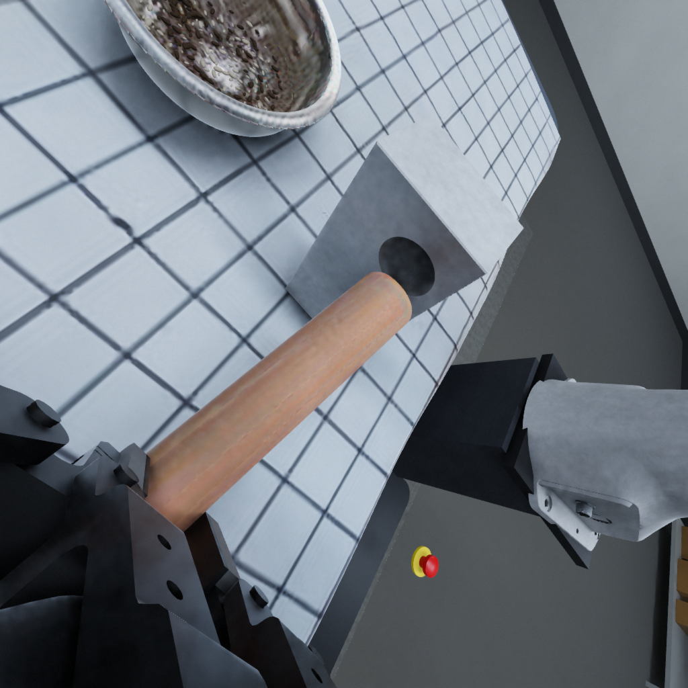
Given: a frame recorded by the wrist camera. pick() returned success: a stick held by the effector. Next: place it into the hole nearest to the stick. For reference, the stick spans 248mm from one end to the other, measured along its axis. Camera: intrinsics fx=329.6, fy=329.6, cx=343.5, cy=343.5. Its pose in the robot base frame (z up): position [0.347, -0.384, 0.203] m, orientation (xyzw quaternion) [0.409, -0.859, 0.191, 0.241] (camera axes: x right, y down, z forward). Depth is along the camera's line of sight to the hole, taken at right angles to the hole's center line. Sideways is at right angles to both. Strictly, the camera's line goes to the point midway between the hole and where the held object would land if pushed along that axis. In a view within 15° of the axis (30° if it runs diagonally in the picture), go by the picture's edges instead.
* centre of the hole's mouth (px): (405, 267)
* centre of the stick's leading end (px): (391, 294)
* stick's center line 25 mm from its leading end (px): (351, 329)
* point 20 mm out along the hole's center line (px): (381, 289)
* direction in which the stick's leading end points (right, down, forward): [0.71, -0.62, 0.34]
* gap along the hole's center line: 15.3 mm
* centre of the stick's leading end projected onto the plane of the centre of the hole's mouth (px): (409, 277)
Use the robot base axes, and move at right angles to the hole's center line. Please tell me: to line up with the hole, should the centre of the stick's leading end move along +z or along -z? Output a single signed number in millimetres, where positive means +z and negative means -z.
1.1
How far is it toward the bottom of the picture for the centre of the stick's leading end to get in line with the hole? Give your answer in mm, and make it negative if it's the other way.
-4.5
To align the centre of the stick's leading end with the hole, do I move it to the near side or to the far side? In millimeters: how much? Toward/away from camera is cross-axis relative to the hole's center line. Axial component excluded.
2.4 mm to the near side
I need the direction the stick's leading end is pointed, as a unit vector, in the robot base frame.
[0.02, -0.98, 0.21]
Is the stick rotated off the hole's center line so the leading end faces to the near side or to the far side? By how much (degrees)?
12 degrees to the near side
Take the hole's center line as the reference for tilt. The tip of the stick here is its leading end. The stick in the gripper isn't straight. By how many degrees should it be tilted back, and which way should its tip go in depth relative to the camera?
12°, tip away from the camera
